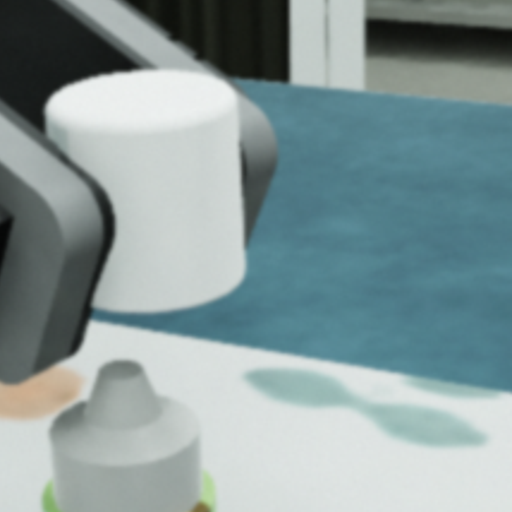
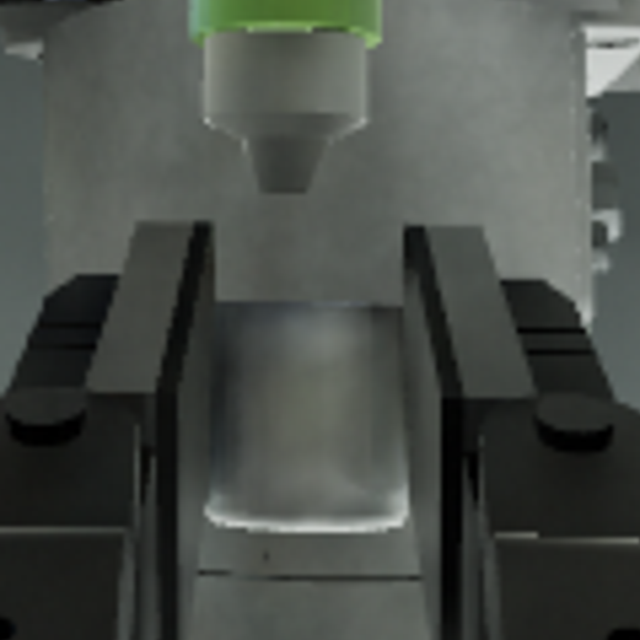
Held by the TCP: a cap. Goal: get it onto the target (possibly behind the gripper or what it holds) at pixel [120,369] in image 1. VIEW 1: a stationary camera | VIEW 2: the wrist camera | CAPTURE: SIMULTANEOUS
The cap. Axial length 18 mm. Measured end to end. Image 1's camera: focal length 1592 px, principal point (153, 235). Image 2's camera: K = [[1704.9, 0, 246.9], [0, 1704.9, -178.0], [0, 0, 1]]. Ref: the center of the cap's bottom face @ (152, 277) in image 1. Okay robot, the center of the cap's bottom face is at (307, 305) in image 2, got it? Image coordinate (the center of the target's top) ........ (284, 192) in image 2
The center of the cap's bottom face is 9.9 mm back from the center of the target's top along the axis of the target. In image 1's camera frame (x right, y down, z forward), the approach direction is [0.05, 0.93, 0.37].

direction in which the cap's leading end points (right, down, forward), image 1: [0.06, 0.93, 0.35]
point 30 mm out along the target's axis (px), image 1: (103, 75)
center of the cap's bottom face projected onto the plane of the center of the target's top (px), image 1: (157, 370)
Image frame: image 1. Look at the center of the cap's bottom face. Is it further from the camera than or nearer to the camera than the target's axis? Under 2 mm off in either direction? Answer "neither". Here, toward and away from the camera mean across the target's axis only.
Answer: neither
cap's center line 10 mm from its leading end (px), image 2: (306, 421)
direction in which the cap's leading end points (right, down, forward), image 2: [0.01, -0.95, 0.30]
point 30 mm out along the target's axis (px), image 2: (282, 547)
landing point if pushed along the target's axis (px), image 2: (307, 194)
